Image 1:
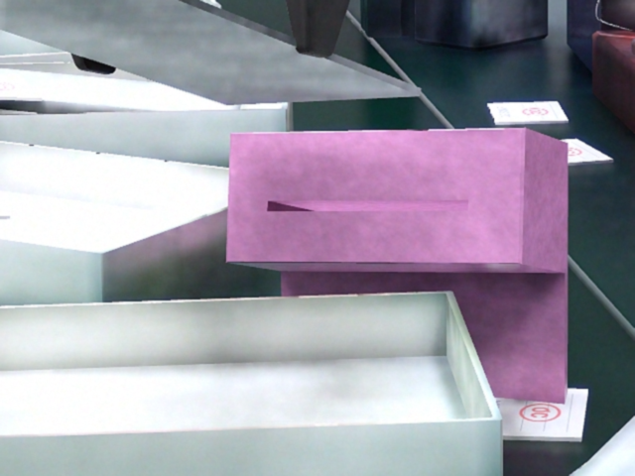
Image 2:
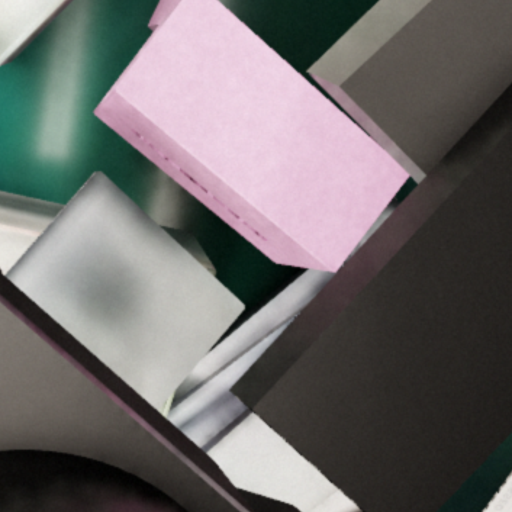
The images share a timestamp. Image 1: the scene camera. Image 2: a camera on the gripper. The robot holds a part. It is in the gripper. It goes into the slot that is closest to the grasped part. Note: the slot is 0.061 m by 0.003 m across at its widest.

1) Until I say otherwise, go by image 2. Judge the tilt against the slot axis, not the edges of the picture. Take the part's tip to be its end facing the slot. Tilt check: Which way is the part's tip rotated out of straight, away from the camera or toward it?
The tip is rotated 3° away from the camera.

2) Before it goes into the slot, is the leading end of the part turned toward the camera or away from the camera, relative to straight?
away

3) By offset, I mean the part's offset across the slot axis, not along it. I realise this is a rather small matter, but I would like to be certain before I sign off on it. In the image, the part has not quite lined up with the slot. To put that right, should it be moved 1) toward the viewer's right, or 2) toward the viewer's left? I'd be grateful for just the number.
2

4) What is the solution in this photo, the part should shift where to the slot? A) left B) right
A

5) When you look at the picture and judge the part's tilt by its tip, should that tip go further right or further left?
The tip should go further left.

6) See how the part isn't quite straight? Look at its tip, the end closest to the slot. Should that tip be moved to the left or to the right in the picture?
Left

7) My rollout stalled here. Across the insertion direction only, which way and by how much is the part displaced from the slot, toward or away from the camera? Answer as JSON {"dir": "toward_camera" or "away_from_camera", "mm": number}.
{"dir": "toward_camera", "mm": 27.7}
